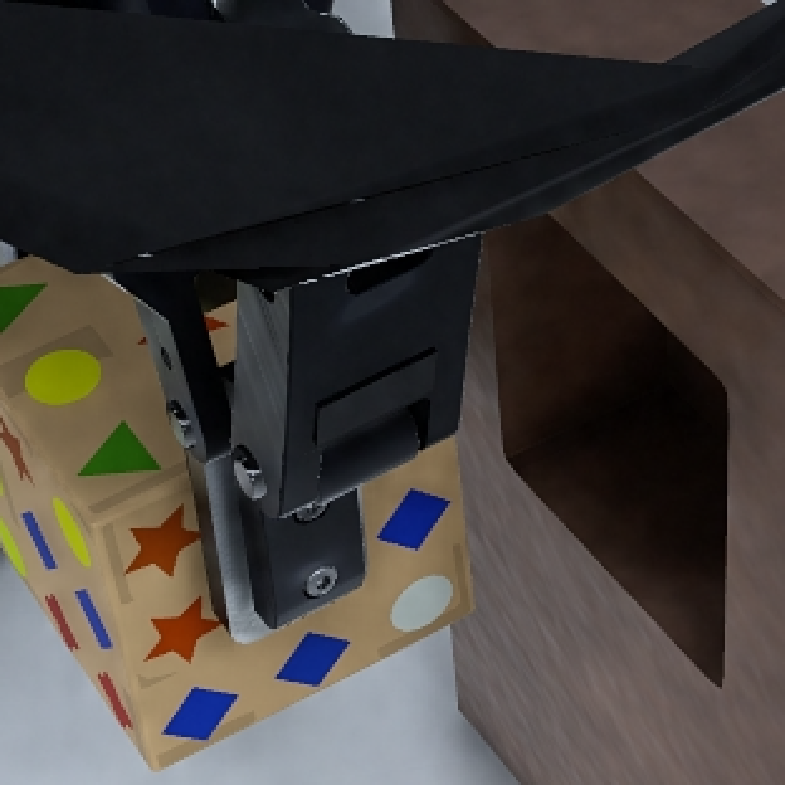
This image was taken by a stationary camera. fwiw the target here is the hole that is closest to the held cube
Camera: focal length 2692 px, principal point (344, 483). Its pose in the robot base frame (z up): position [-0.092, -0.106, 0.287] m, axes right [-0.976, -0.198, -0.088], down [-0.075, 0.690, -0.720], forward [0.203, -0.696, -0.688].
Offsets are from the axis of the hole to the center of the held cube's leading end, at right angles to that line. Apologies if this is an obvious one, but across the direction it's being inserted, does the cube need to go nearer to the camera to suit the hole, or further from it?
nearer
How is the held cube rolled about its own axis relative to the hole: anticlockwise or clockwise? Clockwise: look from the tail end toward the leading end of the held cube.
clockwise
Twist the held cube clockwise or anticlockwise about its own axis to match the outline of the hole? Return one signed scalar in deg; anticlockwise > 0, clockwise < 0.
2
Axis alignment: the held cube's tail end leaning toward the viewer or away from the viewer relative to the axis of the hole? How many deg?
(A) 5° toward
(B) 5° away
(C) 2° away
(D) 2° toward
C
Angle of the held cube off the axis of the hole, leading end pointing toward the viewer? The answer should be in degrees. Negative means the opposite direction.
2
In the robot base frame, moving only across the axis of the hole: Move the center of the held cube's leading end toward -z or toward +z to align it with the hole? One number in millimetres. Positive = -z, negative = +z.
-4.5
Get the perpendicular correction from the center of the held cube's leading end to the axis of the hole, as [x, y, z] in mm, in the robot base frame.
[-20.2, 23.6, 4.5]
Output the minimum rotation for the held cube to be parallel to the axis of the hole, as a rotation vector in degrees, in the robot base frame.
[1, -2, 0]
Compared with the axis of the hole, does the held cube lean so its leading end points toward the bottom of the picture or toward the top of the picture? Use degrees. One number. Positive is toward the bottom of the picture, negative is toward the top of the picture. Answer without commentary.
-1
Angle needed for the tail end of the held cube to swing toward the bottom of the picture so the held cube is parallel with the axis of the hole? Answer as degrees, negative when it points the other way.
-1
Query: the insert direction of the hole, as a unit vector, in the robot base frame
[-0.76, -0.65, 0.00]
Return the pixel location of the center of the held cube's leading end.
(373, 381)
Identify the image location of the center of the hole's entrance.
(603, 424)
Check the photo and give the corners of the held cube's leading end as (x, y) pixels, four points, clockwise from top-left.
(264, 148), (452, 351), (481, 613), (308, 406)
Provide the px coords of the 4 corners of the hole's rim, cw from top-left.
(480, 150), (728, 381), (726, 698), (502, 459)
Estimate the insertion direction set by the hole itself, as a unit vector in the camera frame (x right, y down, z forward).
[0.87, -0.39, 0.30]
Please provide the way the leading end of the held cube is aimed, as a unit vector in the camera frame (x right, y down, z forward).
[0.87, -0.42, 0.27]
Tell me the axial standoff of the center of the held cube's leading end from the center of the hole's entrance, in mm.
19.9 mm
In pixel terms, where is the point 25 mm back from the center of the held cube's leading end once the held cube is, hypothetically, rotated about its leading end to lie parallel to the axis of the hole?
(222, 448)
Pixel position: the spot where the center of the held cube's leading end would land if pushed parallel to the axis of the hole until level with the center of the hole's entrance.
(489, 330)
